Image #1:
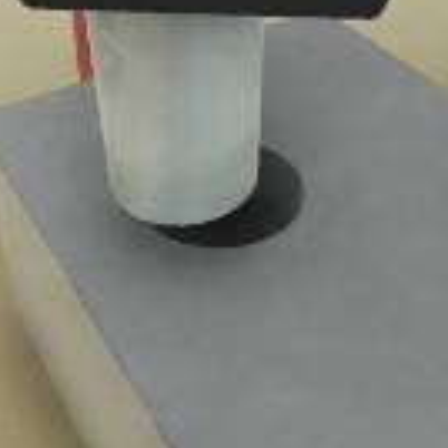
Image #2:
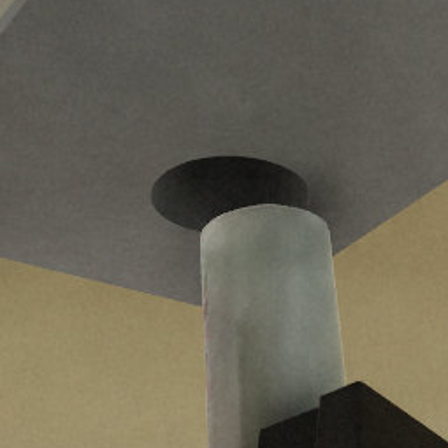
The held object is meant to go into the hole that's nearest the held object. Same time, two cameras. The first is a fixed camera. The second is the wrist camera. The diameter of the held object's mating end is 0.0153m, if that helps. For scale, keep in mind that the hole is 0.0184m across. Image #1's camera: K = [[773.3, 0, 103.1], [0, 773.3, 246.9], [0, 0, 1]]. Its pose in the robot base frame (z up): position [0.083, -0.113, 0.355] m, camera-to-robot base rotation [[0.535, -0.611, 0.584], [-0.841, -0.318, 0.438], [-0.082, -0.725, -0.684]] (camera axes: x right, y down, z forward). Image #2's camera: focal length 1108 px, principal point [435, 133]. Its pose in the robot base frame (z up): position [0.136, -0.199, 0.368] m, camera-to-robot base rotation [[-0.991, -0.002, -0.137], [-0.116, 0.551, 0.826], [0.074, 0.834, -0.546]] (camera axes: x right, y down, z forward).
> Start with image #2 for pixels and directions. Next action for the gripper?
Tilt the held object's rear end 3.6 deg left, pivoting on its leading end. Move the held object 4.0 mm left and 1.8 mm to the near side. Then slide it straight in.
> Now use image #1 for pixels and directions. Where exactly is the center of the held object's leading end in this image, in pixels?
[184, 185]
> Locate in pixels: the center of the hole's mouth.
[217, 188]
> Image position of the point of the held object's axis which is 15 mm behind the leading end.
[175, 60]
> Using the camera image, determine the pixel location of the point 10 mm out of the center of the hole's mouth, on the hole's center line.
[219, 110]
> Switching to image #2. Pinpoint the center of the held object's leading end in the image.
[264, 224]
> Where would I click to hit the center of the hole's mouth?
[231, 197]
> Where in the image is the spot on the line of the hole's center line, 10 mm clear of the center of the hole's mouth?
[228, 274]
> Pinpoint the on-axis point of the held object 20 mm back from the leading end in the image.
[274, 386]
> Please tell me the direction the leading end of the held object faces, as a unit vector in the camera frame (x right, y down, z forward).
[-0.13, -0.84, 0.53]
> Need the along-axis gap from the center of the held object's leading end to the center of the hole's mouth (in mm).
2.6 mm
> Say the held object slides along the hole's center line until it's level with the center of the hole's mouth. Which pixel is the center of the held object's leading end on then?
[264, 205]
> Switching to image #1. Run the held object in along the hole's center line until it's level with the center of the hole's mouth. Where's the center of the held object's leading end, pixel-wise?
[184, 204]
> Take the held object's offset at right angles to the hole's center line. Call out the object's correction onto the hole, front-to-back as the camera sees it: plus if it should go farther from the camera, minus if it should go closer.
+2.6 mm
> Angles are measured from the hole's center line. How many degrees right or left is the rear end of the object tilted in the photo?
2.1° left.
